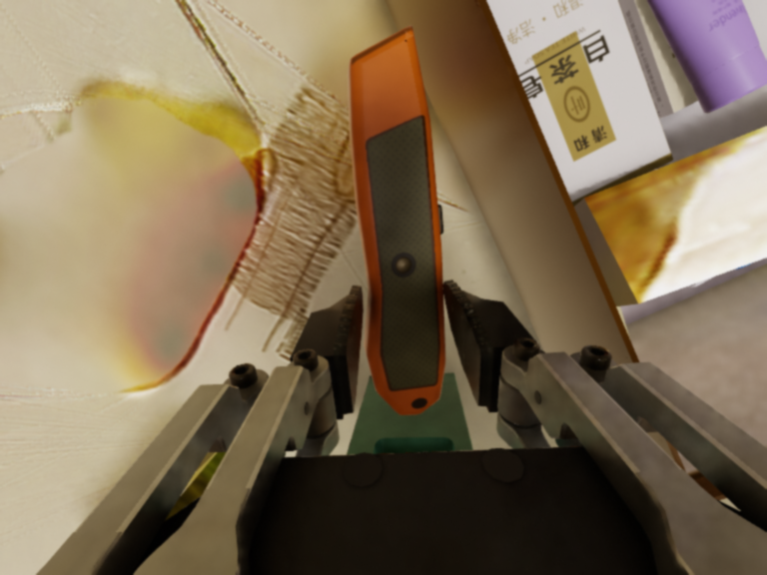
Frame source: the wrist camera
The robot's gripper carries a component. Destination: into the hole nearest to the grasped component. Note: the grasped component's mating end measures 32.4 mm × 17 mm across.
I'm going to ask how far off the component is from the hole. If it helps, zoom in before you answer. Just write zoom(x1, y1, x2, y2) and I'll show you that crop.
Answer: zoom(250, 120, 670, 540)
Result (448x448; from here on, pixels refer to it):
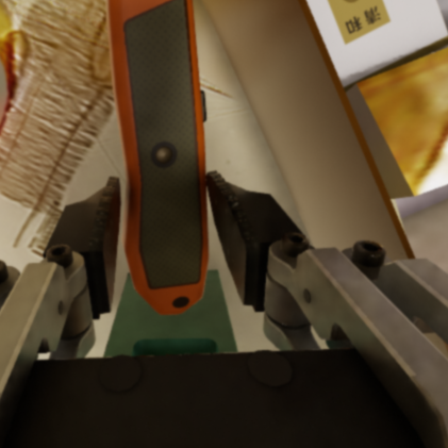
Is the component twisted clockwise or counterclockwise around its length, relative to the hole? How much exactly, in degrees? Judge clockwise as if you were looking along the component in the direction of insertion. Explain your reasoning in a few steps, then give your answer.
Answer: Across its leading end, its midline runs from (158, 309) to (184, 304)
Matched to the hole, that would run from (158, 306) to (185, 306)
So it's rolled about 15° counterclockwise
So: counterclockwise, 15°
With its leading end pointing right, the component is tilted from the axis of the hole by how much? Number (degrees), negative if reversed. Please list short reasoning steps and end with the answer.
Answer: Leading end at (171, 306)
50 mm back along its center line: (162, 199)
If it were straight, that would be at (163, 195)
The difference has a component of 0.8 px left
At about 2.5 px/mm, that's 0.8 / 2.5 = 0.3 mm
Its back end leans asin(0.3 / 50) = 0° that way
So: 0
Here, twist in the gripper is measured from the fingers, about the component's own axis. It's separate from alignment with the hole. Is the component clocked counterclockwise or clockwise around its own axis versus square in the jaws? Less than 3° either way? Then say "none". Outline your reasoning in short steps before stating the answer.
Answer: Across its leading end, its midline runs from (158, 309) to (184, 304)
Square in the fingers, that would run from (158, 307) to (185, 305)
So it's rolled about 10° counterclockwise
So: counterclockwise
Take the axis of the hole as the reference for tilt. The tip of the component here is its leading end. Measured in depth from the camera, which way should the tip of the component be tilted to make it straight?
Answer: Toward the camera
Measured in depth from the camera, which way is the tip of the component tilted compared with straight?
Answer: Away from the camera
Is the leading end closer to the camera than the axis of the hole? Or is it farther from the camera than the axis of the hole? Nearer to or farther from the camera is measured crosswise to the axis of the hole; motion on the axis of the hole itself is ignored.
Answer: farther
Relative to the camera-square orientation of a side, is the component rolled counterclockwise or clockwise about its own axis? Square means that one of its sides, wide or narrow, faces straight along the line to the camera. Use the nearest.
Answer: counterclockwise
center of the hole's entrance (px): (174, 355)
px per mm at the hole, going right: 2.3
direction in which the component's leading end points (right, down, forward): [0.10, 0.95, 0.29]
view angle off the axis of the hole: 52°
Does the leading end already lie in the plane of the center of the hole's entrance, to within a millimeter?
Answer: no
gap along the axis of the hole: 19.6 mm
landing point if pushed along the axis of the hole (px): (174, 346)
